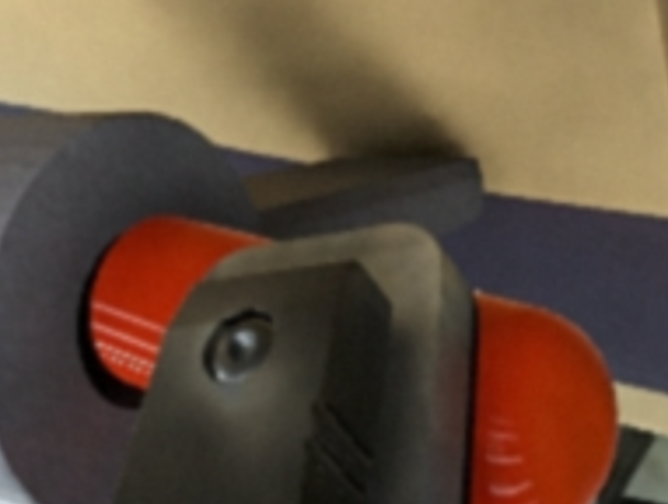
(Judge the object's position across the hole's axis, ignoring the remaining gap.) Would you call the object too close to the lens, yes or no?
Yes

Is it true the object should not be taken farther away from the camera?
No

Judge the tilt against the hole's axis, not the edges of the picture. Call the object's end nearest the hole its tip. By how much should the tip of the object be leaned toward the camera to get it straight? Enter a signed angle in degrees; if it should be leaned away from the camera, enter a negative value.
3°

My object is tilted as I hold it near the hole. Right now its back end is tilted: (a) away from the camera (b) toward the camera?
b

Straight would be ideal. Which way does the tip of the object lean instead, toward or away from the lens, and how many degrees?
Away from the lens, 3°

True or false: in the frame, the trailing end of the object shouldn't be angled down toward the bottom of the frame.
True

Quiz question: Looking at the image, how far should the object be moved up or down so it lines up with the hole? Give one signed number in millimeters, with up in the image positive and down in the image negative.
-1.9 mm

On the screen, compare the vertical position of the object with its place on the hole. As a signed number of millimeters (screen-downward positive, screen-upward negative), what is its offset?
-1.9 mm
